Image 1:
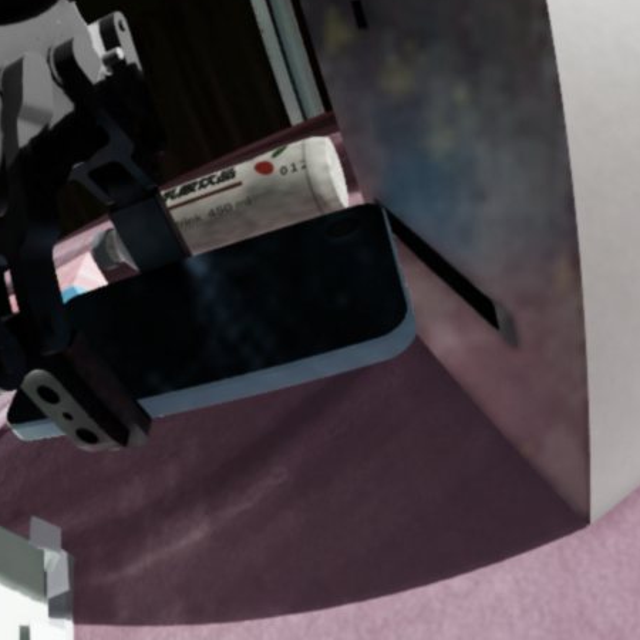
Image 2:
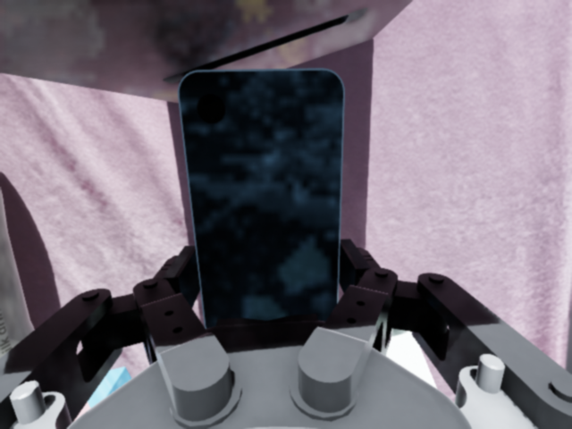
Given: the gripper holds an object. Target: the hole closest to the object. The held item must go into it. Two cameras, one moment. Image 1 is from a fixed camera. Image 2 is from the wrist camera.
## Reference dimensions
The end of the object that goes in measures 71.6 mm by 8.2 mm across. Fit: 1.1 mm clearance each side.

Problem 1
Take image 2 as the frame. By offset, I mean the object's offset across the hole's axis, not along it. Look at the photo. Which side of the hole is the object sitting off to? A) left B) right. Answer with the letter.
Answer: A

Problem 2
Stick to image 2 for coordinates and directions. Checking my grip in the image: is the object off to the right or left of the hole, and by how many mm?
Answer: Left, 3 mm

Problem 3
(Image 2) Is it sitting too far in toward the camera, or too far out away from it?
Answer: Too far in toward the camera

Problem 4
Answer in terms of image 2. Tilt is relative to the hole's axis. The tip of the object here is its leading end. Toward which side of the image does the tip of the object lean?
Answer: Right

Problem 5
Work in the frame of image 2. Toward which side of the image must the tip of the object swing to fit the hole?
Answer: Left

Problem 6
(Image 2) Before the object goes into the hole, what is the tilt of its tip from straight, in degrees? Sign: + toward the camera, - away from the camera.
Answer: -2°
